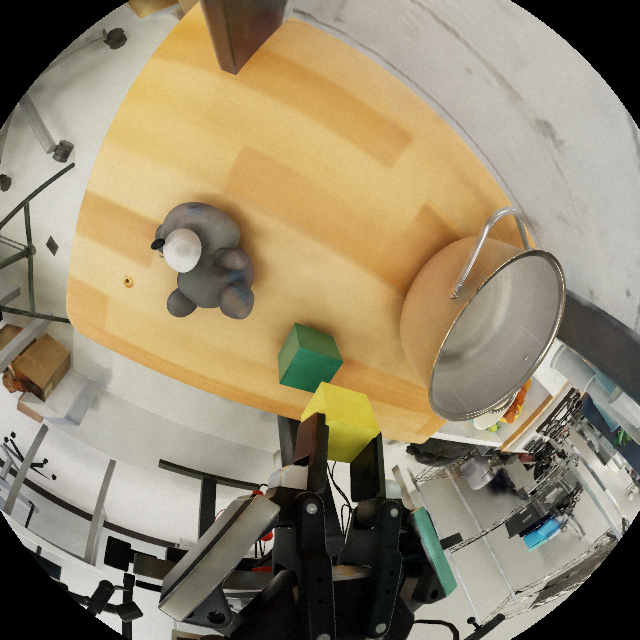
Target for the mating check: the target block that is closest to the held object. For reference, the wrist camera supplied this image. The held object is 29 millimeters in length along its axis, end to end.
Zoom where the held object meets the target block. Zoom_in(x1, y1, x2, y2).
zoom_in(250, 310, 400, 460)
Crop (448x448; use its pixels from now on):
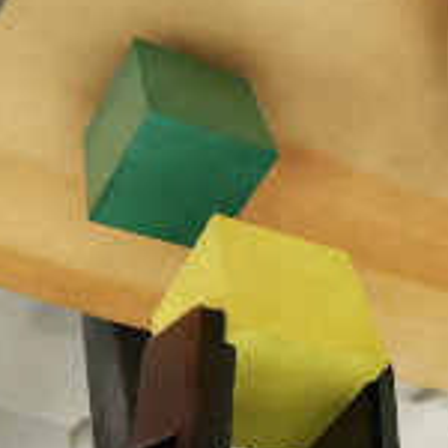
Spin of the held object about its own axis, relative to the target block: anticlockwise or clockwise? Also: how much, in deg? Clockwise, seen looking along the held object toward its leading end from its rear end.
Anticlockwise, 2.2°
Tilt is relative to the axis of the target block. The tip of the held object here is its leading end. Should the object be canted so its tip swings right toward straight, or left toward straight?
Left
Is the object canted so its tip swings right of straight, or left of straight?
Right
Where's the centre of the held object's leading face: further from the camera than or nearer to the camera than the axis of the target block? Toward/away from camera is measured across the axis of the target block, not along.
Further
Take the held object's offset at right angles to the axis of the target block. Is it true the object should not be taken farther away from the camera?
Yes
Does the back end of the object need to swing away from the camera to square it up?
Yes
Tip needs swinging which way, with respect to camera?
Toward the camera.
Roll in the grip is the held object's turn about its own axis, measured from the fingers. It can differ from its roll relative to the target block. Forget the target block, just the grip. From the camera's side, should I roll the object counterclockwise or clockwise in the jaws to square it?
clockwise
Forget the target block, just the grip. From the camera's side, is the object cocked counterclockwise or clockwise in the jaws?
counterclockwise
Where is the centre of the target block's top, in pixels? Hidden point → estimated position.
(183, 189)
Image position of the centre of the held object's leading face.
(248, 286)
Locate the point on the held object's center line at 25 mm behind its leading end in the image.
(269, 383)
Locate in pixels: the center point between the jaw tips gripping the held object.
(267, 350)
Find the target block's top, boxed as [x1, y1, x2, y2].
[85, 110, 282, 255]
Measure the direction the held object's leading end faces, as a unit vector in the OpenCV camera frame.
[-0.10, -0.40, 0.91]
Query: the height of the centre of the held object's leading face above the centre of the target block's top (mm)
17 mm
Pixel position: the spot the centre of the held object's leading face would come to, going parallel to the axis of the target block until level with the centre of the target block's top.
(231, 226)
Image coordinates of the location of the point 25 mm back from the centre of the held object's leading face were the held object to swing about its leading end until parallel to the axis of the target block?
(280, 390)
